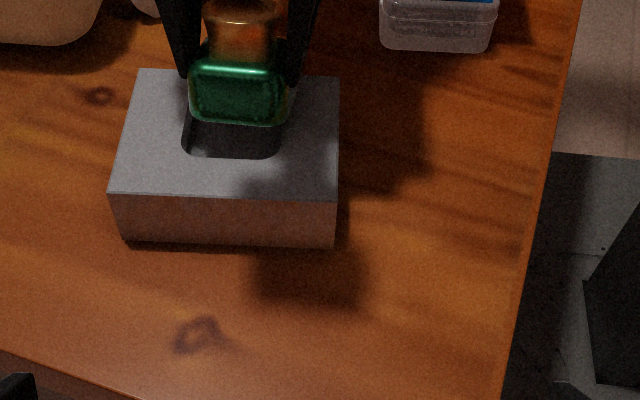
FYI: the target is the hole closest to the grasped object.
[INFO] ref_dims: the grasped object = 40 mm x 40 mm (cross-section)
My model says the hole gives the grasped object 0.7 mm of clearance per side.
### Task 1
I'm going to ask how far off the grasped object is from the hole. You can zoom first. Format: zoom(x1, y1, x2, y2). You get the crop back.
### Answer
zoom(90, 0, 350, 260)
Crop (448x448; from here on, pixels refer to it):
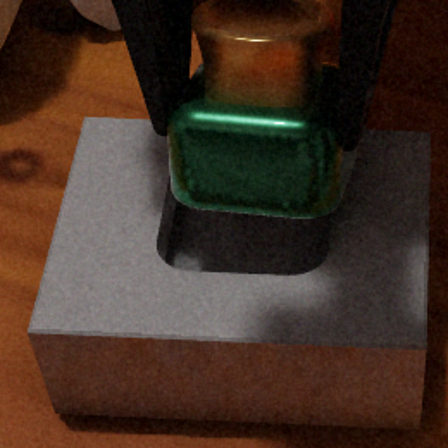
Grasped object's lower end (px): (267, 179)
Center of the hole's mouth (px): (248, 208)
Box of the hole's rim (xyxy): [150, 145, 337, 277]
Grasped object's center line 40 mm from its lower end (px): (262, 17)
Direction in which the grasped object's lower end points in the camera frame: [-0.04, 0.82, 0.57]
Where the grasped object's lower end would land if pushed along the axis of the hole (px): (268, 203)

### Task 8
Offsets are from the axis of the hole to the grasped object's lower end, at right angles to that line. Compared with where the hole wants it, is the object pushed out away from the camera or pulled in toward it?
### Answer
Pushed out

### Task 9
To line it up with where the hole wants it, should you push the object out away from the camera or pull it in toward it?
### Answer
Pull in

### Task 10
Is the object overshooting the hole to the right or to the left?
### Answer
right

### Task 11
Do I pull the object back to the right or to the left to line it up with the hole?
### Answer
left

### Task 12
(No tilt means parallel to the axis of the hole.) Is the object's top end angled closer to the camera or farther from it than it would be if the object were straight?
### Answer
It's angled farther from the camera.

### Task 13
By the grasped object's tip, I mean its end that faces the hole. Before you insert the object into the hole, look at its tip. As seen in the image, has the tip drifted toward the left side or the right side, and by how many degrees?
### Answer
The left side, 3 degrees

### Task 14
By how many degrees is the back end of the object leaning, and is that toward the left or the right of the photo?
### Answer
3°, toward the right.

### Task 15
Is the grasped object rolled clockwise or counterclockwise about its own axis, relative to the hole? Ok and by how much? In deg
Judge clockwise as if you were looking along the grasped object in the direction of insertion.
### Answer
Clockwise, 6 degrees

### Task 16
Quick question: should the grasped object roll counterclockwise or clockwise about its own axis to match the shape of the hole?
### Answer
Counterclockwise
